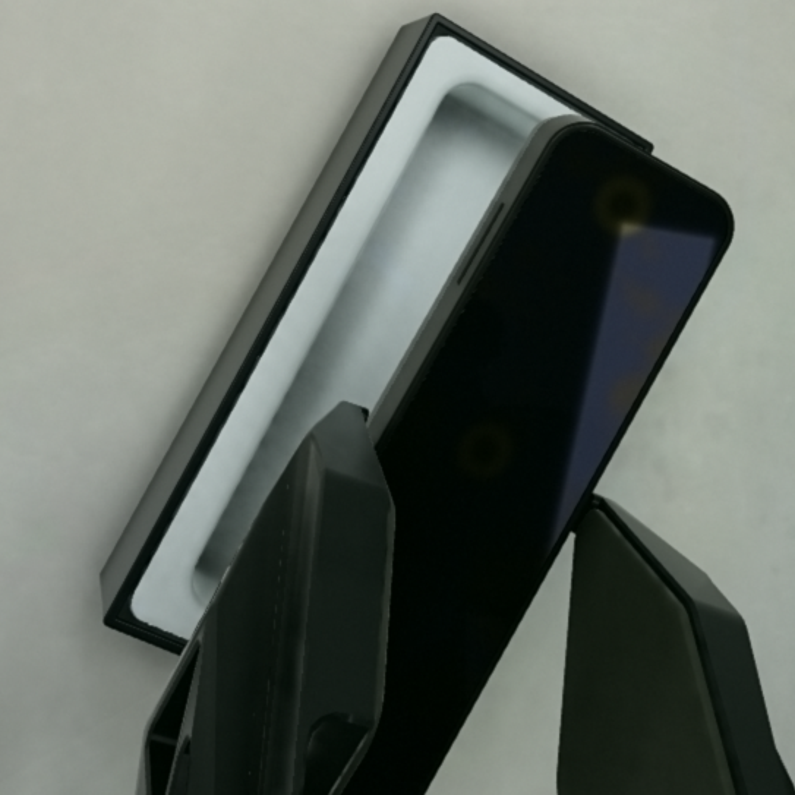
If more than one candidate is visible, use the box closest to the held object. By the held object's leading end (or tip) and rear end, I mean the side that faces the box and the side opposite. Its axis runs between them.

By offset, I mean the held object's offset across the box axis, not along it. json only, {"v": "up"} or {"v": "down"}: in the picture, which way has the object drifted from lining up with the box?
{"v": "down"}
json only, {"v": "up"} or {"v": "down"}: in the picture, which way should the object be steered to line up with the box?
{"v": "up"}
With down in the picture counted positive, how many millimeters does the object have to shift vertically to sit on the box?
-3.7 mm
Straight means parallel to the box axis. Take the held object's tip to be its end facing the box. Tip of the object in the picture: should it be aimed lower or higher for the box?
lower
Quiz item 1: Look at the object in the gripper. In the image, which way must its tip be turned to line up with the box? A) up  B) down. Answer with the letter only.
B
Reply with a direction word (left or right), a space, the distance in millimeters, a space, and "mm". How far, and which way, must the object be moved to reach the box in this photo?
right 1.8 mm
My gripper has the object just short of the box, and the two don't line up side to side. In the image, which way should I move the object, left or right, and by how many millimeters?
Right, 1.8 mm
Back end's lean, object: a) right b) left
b
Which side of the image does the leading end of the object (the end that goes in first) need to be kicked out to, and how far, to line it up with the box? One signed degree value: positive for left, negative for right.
9°
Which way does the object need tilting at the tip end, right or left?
Left
